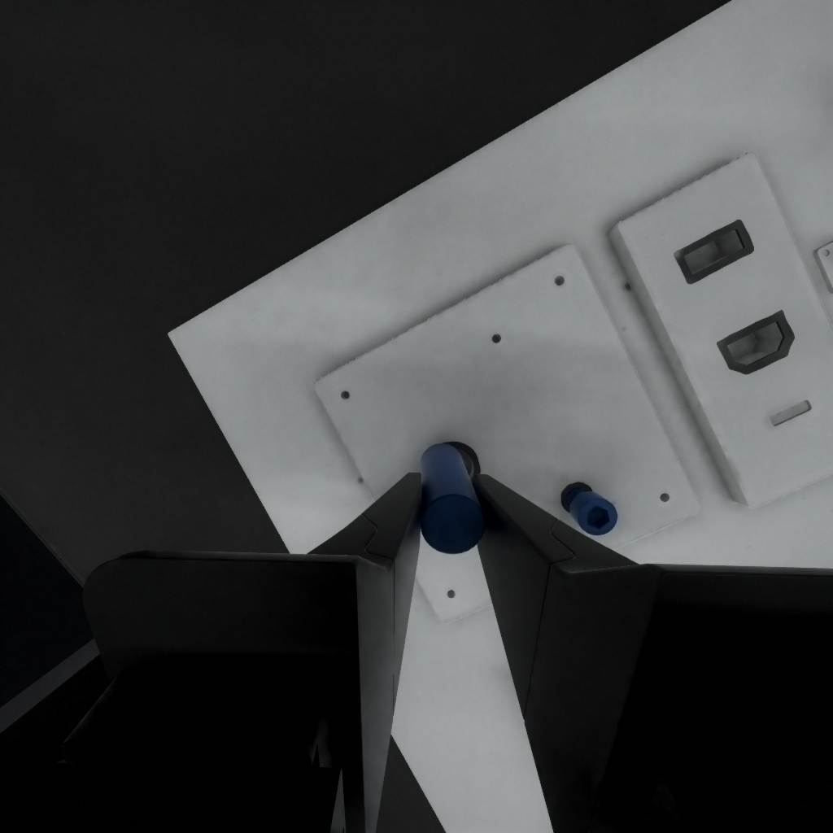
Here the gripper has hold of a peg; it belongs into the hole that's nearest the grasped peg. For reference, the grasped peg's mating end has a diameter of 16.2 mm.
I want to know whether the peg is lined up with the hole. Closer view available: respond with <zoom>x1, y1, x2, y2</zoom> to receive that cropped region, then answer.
<zoom>390, 380, 560, 550</zoom>
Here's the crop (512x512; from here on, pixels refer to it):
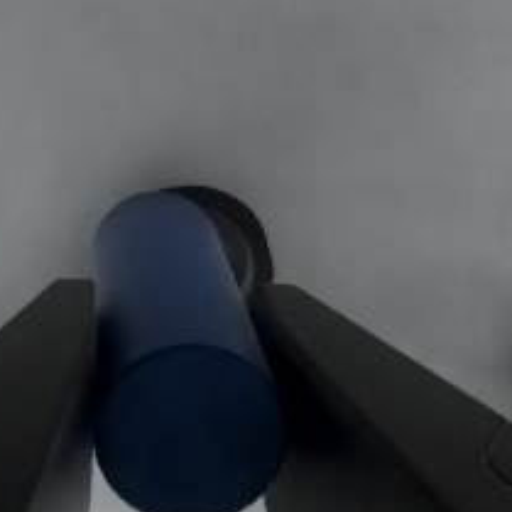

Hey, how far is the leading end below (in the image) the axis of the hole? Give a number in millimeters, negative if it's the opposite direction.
-2.9

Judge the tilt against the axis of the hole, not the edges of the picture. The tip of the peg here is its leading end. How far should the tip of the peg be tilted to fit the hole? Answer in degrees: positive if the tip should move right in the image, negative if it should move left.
+3°

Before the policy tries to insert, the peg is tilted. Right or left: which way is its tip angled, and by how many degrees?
Left, 3 degrees

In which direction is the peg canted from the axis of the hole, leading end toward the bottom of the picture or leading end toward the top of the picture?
up

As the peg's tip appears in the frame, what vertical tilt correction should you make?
Tip tilted down

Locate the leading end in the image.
[155, 251]

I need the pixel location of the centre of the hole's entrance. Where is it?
[187, 270]

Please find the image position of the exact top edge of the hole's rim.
[187, 204]

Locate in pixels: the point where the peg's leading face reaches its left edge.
[92, 251]

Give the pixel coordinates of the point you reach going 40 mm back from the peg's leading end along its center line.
[181, 384]

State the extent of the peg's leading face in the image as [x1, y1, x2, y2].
[92, 190, 219, 311]

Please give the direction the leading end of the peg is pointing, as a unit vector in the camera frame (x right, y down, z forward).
[0.01, -0.18, 0.98]

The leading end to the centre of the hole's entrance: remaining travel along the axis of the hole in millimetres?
Unclear from nearly end-on: roughly 0 to 4 mm. A side view would help.

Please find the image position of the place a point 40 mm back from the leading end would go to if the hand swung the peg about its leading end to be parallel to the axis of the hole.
[156, 351]

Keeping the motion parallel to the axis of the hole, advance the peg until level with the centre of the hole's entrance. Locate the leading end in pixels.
[155, 247]
